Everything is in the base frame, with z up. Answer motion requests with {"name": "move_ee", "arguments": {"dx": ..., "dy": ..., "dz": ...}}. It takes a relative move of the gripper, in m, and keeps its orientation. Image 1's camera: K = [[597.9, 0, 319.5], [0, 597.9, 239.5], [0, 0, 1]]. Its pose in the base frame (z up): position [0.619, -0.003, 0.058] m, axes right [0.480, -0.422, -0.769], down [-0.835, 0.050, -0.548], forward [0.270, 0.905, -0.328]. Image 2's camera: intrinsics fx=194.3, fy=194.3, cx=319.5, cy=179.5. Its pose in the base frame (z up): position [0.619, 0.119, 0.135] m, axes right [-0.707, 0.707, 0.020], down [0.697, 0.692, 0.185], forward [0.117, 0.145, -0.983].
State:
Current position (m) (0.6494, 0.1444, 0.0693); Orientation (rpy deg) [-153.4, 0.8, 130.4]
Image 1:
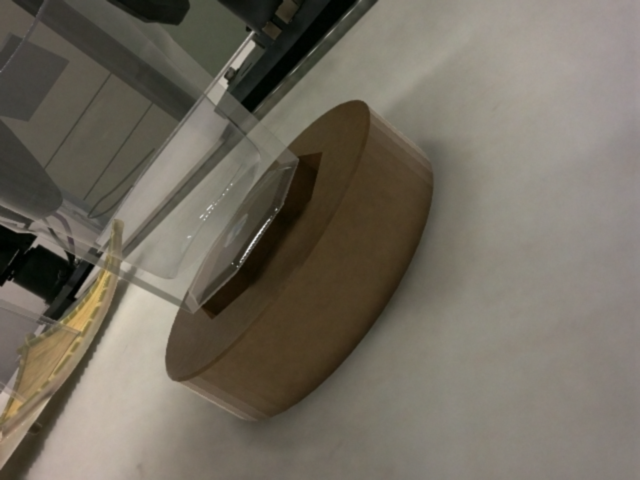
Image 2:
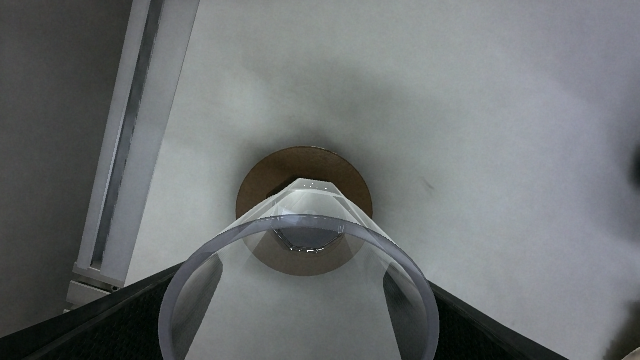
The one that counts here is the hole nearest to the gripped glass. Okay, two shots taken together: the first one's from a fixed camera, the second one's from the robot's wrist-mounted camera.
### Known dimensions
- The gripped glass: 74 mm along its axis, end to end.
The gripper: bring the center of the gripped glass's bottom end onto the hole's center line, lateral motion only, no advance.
{"name": "move_ee", "arguments": {"dx": 0.0027, "dy": -0.0021, "dz": 0.0000}}
